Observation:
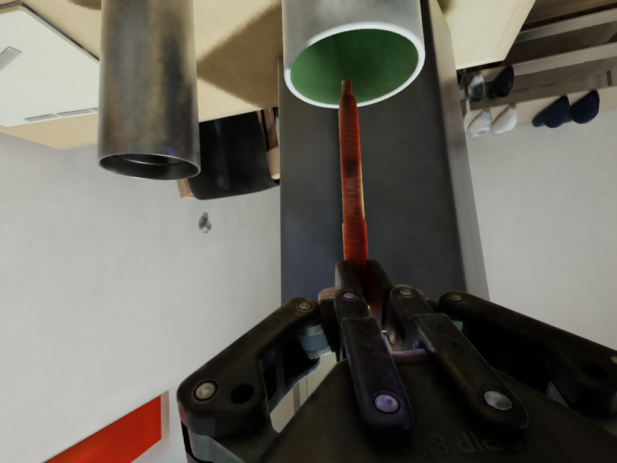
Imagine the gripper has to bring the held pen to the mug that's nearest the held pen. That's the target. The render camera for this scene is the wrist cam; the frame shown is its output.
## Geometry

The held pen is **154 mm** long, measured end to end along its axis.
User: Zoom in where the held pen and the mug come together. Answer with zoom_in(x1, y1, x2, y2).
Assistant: zoom_in(230, 0, 480, 250)
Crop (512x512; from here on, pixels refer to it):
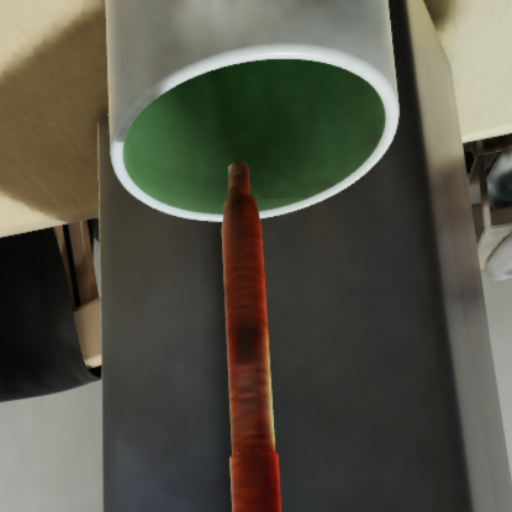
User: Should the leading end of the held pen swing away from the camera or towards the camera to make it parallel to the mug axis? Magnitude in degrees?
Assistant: 8° towards
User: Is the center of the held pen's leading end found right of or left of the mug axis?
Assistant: left
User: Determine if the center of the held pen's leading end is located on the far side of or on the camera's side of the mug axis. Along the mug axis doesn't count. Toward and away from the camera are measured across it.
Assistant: far side
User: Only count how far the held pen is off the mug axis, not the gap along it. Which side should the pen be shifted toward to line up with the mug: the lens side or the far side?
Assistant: the lens side
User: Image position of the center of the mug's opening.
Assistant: (250, 155)
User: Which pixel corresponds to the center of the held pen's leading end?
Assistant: (238, 167)
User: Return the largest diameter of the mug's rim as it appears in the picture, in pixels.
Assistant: 267
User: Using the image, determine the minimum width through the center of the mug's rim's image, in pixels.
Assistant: 151
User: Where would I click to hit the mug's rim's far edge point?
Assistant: (253, 216)
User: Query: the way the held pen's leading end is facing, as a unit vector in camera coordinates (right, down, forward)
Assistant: [-0.02, -0.98, 0.22]
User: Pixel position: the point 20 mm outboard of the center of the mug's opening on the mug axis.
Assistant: (254, 218)
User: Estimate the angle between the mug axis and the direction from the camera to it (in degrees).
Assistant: 59
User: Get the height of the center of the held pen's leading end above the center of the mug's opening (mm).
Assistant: 1
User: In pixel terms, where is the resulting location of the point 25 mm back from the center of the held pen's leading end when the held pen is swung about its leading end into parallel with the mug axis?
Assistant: (243, 245)
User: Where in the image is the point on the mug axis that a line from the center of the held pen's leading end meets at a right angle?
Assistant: (250, 159)
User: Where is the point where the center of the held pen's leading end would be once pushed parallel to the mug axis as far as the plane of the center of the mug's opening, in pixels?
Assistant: (237, 164)
